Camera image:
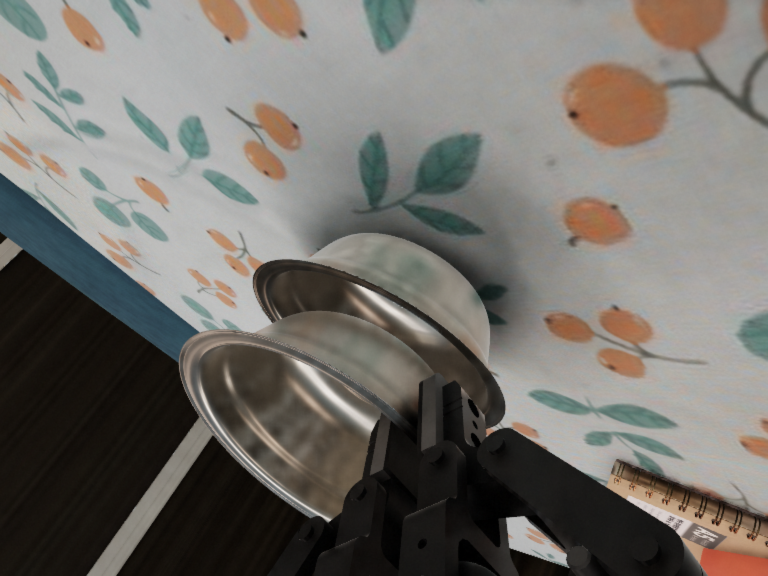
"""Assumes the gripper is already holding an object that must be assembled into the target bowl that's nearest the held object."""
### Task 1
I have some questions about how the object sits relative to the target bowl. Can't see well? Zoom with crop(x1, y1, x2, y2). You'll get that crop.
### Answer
crop(140, 50, 600, 510)
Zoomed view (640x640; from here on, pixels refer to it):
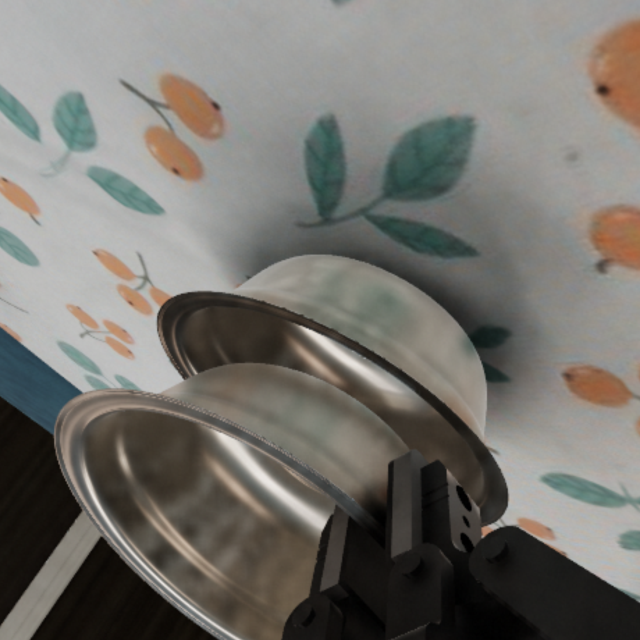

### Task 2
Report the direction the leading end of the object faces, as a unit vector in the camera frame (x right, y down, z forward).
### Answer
[0.47, -0.62, 0.63]

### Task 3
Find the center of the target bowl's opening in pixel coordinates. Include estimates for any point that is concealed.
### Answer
(323, 422)

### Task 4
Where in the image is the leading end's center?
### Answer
(321, 452)

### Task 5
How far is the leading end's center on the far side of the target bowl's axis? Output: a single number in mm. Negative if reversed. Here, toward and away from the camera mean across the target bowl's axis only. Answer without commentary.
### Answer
-15.0

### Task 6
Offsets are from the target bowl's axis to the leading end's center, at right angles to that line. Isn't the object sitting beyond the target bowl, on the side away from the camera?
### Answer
No

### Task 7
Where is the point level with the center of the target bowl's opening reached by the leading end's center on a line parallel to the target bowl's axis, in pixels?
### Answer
(342, 415)

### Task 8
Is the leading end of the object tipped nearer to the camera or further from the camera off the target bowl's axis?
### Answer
further

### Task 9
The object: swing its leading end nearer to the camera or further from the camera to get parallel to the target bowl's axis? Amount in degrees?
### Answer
12.7 degrees nearer

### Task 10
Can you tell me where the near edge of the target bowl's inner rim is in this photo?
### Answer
(360, 356)

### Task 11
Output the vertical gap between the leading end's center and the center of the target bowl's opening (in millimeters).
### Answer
14.4

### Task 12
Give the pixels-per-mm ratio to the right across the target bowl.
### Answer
2.9

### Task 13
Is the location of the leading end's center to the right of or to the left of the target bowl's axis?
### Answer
right

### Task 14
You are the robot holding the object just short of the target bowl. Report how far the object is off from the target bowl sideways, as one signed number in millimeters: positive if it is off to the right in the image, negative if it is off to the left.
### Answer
+4.2 mm

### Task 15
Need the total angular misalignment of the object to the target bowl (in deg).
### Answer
13.2
